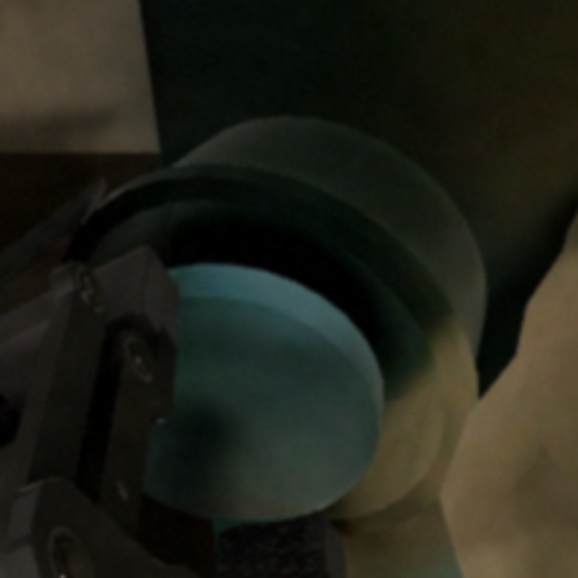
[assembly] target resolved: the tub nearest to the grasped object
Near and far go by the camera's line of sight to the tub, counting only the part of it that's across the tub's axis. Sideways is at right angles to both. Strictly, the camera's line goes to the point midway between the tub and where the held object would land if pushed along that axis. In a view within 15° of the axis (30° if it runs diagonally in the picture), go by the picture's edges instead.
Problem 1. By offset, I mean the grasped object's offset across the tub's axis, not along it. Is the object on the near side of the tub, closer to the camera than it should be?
Yes

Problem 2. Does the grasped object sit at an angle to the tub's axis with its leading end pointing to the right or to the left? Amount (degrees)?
Left, 12.6°

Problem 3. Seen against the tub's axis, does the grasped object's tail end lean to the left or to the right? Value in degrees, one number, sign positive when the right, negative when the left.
12.6

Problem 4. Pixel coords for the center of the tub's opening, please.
[251, 372]

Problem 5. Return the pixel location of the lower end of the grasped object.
[235, 375]

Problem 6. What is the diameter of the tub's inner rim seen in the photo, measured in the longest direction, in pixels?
400 px

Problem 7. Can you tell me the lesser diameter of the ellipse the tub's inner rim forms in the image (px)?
277 px

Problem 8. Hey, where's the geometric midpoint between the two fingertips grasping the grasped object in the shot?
[199, 413]

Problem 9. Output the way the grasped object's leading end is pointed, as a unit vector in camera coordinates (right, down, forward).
[0.20, -0.65, 0.73]

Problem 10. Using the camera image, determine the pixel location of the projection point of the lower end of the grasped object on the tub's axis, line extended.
[217, 423]

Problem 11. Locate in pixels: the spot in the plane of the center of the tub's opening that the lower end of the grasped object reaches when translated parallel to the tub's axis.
[269, 324]

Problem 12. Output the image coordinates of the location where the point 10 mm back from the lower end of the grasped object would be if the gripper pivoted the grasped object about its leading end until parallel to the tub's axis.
[206, 418]
